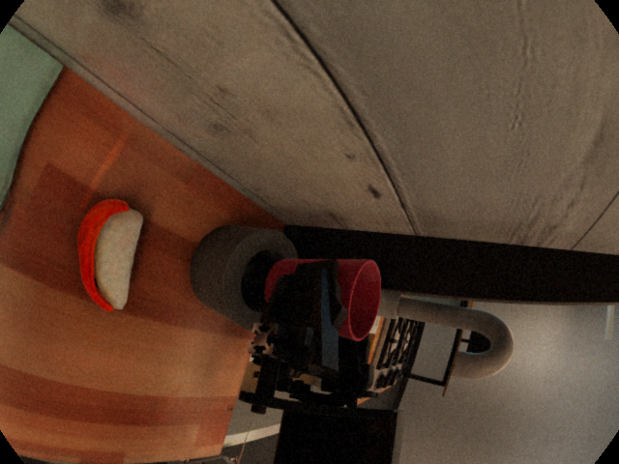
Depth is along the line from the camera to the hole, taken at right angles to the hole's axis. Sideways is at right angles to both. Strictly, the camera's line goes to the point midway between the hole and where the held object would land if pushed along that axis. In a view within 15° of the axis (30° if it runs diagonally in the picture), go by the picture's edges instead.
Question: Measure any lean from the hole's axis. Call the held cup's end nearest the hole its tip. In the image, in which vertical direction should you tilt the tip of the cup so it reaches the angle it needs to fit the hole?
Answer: Up
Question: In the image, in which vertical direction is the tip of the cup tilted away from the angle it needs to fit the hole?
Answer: Down
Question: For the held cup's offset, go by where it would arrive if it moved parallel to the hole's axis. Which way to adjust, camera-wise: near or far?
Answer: Near.
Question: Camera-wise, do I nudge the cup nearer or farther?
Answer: nearer
